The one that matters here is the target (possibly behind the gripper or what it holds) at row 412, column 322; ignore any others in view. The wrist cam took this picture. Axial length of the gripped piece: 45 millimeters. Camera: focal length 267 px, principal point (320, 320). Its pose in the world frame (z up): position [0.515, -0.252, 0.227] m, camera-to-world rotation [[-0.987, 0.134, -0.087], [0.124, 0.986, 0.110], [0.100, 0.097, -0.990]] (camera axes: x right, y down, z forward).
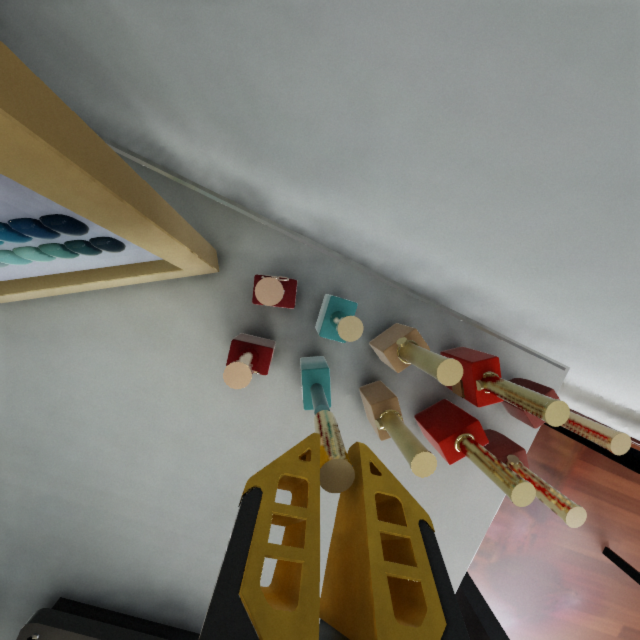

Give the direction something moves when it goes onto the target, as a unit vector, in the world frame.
[0.00, 0.00, -1.00]
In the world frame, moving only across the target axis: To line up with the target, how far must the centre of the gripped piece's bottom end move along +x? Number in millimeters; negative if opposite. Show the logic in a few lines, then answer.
Move right ≈ -0.1 mm, along [-0.99, -0.11, 0.00]
Move farther from the camera ≈ -1.8 mm, along [-0.11, 0.99, 0.00]
x: -0.1 × -0.99 + -1.8 × -0.11 = 0.3 mm
So: 0.3
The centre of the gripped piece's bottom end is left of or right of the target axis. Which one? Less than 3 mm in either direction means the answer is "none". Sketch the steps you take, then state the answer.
Leading end at (324, 420), target at (322, 412)
Gap along the axis ≈ 7.0 mm
Pushed straight on, it lands at (323, 415)
Its miss has a component of 0.1 px right
Scale that way ≈ 1.72 px/mm
Offset = 0.1 / 1.72 = 0.1 mm
So: none
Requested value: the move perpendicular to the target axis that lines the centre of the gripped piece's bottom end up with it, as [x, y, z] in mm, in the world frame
[0.2, -1.8, 0.0]
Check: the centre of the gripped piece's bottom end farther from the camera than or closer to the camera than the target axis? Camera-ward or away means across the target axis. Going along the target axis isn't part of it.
Farther
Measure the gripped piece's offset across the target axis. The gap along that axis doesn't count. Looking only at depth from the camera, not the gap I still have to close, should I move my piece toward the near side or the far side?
Toward the near side.
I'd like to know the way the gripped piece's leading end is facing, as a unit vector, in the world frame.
[-0.01, -0.02, -1.00]
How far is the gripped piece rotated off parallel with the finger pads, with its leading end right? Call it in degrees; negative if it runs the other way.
0
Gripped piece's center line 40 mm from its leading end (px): (334, 468)
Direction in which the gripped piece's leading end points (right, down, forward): [-0.09, -0.12, 0.99]
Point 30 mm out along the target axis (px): (329, 440)
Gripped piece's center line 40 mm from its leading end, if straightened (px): (335, 466)
